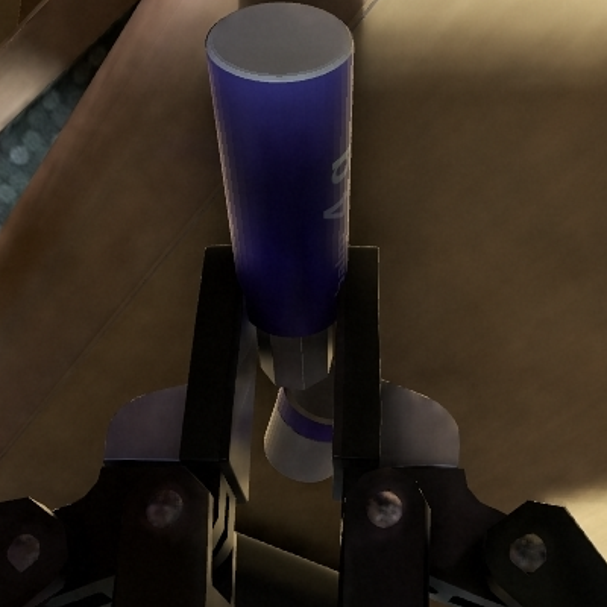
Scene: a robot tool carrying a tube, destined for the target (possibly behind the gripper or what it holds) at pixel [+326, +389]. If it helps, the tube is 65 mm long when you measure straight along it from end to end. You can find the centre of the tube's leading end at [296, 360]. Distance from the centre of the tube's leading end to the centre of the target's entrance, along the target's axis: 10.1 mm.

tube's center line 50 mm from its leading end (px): [286, 139]
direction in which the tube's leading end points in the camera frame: [-0.03, 0.63, 0.77]
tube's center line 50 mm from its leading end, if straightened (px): [377, 125]
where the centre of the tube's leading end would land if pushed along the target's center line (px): [285, 395]
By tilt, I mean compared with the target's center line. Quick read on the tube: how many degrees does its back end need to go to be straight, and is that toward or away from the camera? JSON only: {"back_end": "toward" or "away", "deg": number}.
{"back_end": "away", "deg": 10.9}
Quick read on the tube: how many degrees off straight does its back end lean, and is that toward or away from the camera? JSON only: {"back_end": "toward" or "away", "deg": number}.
{"back_end": "toward", "deg": 10.9}
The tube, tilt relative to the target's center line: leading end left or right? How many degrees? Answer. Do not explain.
right, 12.4°
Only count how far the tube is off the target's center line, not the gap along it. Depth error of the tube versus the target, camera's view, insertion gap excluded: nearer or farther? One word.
nearer
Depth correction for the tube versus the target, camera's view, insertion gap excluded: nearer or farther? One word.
farther
